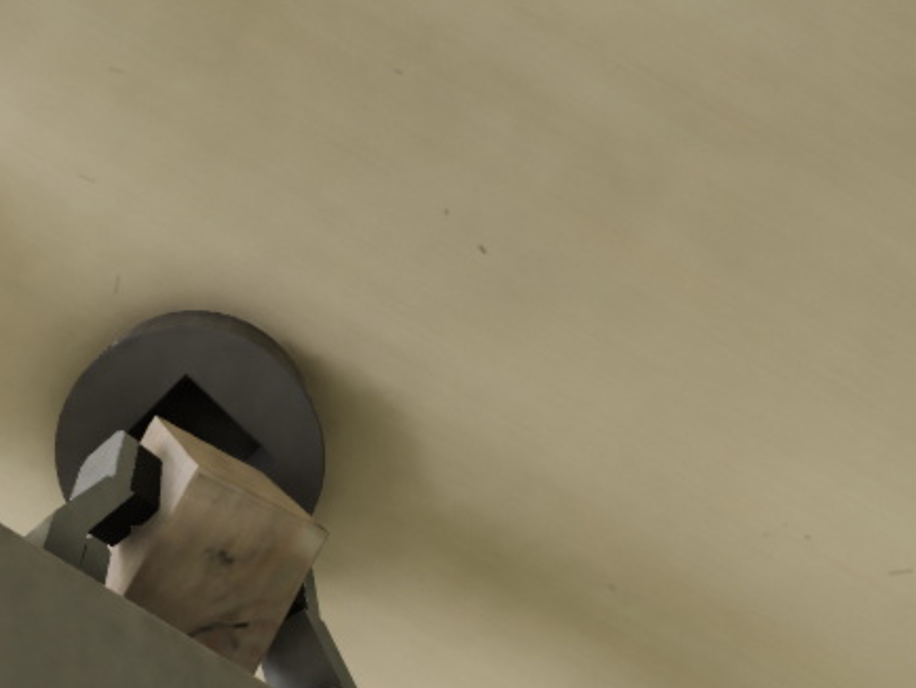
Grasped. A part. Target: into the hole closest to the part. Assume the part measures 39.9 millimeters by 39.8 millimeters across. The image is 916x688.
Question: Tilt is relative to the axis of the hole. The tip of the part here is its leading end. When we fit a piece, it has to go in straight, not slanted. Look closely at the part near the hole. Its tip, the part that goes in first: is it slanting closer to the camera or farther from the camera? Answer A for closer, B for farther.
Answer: B

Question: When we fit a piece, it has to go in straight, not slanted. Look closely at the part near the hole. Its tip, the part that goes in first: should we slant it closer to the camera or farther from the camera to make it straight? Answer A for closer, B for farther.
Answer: A

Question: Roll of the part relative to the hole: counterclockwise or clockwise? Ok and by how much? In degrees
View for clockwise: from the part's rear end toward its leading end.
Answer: Counterclockwise, 11°

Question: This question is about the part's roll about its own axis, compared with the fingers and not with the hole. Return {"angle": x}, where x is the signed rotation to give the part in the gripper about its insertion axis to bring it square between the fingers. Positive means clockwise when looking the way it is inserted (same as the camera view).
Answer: {"angle": 8}

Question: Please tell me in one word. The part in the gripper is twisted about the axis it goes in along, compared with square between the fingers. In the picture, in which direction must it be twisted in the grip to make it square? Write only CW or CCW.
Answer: CW

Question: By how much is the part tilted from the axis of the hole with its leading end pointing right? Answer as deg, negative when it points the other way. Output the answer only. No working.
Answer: -21

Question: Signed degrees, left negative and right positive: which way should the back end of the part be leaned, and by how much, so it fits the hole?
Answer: -21°

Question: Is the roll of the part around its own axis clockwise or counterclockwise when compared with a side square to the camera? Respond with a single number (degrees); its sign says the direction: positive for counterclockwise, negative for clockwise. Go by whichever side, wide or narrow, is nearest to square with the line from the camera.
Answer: 28
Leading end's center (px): (176, 504)
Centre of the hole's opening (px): (187, 459)
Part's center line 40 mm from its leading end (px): (223, 580)
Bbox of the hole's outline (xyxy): [100, 373, 277, 542]
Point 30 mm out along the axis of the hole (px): (177, 503)
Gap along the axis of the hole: 29.6 mm
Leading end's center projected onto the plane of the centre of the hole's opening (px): (186, 461)
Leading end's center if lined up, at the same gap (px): (177, 502)
